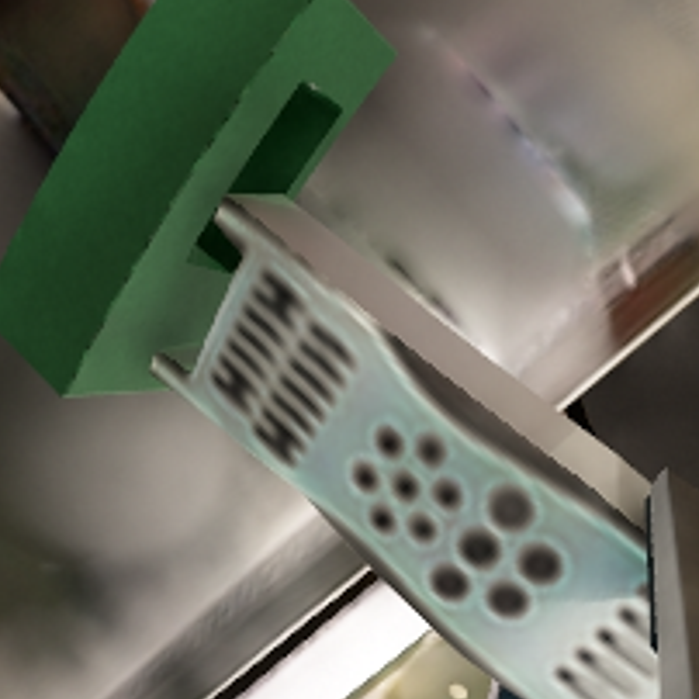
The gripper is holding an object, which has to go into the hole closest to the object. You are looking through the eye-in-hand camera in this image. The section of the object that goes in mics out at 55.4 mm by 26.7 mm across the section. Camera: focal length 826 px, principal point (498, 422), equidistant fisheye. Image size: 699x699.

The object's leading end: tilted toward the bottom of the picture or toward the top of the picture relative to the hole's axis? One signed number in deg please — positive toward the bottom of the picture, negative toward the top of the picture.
-1
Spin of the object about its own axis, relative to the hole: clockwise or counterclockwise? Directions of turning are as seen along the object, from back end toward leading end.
Counterclockwise
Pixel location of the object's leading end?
(211, 282)
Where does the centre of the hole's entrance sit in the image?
(265, 181)
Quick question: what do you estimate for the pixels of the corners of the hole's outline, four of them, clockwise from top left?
(304, 76), (345, 107), (233, 274), (180, 264)
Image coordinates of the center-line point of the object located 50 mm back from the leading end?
(348, 400)
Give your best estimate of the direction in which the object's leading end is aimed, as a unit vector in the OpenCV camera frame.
[-0.77, -0.62, 0.13]
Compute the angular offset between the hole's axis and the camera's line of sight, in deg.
60°
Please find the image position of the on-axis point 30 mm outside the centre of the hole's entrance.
(348, 242)
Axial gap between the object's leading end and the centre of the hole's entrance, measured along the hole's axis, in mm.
5.4 mm
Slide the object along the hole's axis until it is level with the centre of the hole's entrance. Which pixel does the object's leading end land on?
(197, 271)
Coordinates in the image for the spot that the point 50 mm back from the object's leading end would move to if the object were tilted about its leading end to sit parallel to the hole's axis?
(351, 397)
